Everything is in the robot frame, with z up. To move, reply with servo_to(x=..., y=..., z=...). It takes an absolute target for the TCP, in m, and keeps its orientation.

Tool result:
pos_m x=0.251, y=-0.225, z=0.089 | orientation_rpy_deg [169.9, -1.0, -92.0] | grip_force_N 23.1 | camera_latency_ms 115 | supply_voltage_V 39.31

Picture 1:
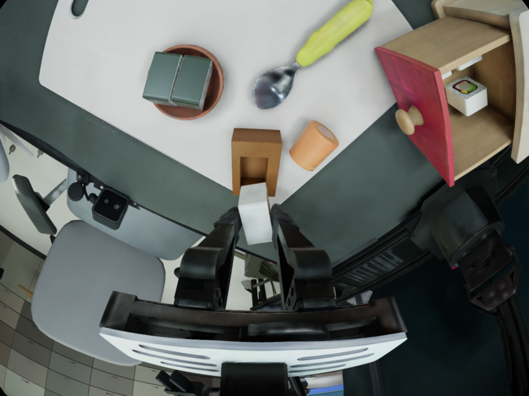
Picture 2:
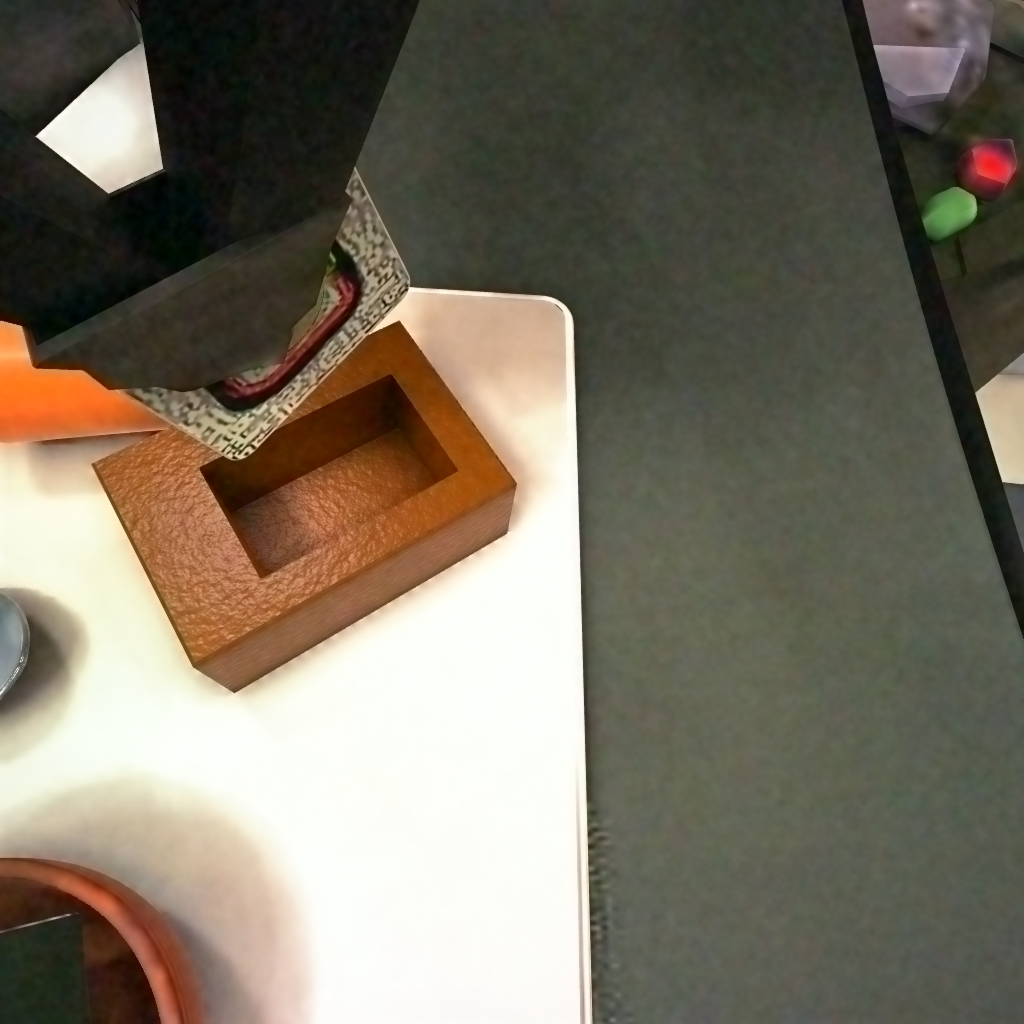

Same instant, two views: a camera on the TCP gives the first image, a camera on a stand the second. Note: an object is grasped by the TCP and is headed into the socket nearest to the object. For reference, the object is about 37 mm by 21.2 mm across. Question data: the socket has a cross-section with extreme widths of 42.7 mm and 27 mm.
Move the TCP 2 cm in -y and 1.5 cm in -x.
servo_to(x=0.236, y=-0.245, z=0.089)
